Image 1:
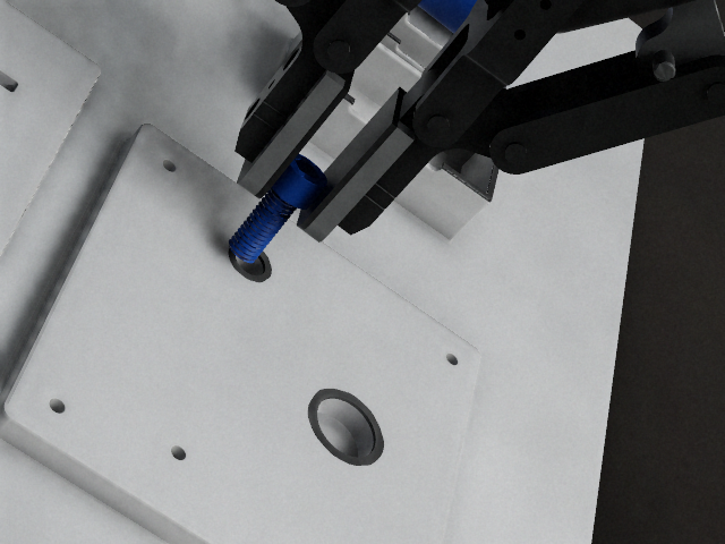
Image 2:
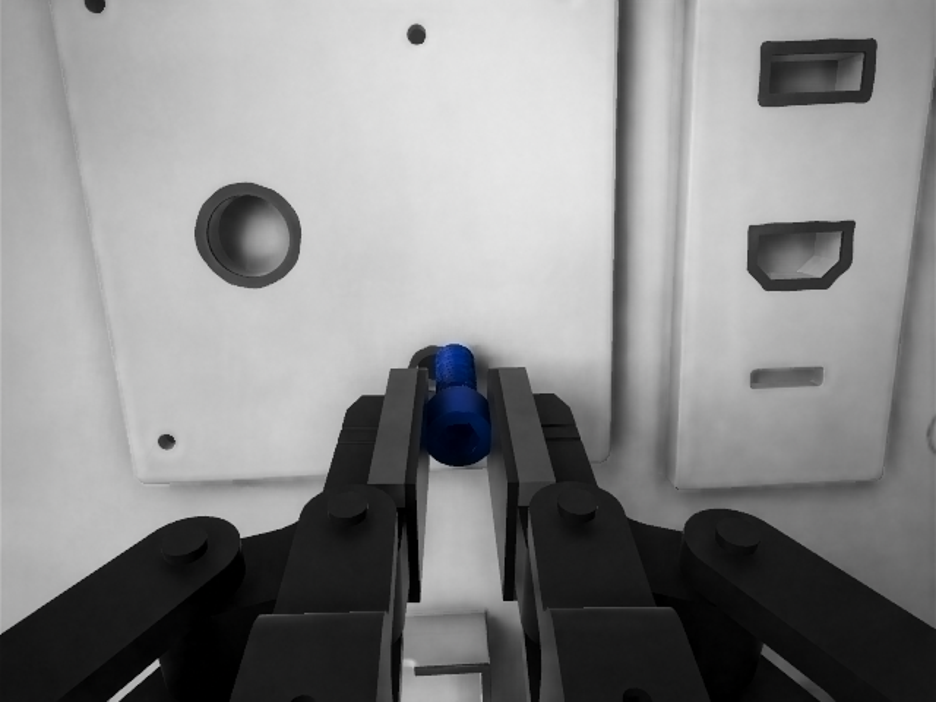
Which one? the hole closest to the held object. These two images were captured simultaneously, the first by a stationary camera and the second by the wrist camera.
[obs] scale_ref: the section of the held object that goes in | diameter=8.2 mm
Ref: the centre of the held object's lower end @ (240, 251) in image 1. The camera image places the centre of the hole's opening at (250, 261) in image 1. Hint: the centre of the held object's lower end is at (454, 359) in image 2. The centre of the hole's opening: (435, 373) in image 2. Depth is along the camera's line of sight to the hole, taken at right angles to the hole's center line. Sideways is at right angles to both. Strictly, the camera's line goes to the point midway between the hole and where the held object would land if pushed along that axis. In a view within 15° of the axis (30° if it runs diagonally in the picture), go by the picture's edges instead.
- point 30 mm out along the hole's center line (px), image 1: (317, 189)
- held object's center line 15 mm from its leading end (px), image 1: (276, 207)
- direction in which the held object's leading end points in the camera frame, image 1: [-0.60, 0.72, 0.36]
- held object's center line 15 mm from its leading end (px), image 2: (456, 399)
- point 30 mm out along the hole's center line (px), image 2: (432, 421)
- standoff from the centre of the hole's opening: 4 mm
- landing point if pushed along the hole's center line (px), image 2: (454, 354)
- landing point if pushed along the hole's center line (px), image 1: (231, 261)
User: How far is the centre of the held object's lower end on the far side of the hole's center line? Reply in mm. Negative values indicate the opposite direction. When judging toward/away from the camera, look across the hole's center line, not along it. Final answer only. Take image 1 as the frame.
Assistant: -5
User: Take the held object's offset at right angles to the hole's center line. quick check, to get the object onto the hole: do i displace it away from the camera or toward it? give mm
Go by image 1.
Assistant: away from the camera, 5 mm
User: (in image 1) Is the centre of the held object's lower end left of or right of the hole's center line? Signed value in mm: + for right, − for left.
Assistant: -3
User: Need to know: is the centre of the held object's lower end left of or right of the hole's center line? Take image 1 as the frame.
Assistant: left
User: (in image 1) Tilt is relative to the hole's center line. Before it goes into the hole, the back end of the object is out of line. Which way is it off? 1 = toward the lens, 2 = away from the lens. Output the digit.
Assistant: 2
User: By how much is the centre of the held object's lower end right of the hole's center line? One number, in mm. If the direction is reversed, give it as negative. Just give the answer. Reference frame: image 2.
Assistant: 4
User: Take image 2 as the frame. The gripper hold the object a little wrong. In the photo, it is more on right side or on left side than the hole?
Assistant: Right side
